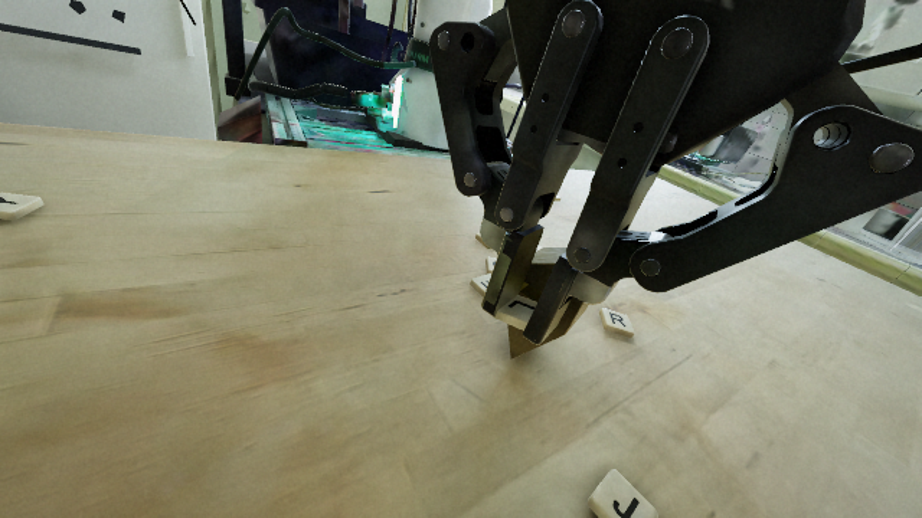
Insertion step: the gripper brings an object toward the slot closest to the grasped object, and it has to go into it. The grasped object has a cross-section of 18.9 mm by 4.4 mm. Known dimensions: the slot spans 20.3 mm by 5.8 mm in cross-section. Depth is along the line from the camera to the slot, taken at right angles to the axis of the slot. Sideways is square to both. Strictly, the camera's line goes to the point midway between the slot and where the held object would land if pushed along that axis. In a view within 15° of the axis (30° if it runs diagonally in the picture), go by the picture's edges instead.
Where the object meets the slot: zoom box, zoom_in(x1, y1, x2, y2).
zoom_in(460, 230, 610, 380)
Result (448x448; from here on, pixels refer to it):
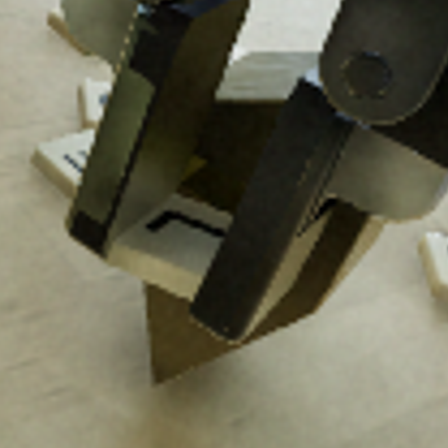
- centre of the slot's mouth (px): (242, 204)
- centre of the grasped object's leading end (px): (216, 219)
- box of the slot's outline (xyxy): [179, 153, 310, 257]
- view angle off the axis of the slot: 34 deg
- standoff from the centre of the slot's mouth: 1 mm
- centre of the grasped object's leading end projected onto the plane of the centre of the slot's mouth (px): (220, 215)
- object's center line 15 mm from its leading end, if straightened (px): (168, 259)
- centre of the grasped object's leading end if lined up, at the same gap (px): (238, 208)
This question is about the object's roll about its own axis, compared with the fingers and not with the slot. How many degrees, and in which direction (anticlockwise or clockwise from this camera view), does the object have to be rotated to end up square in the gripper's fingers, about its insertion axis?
14°, clockwise
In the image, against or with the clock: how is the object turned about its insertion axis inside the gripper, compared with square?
against the clock
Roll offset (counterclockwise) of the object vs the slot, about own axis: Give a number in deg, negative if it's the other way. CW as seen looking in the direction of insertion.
14
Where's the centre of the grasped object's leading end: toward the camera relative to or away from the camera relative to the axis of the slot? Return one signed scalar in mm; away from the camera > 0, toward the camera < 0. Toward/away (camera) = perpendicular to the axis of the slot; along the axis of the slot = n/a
4
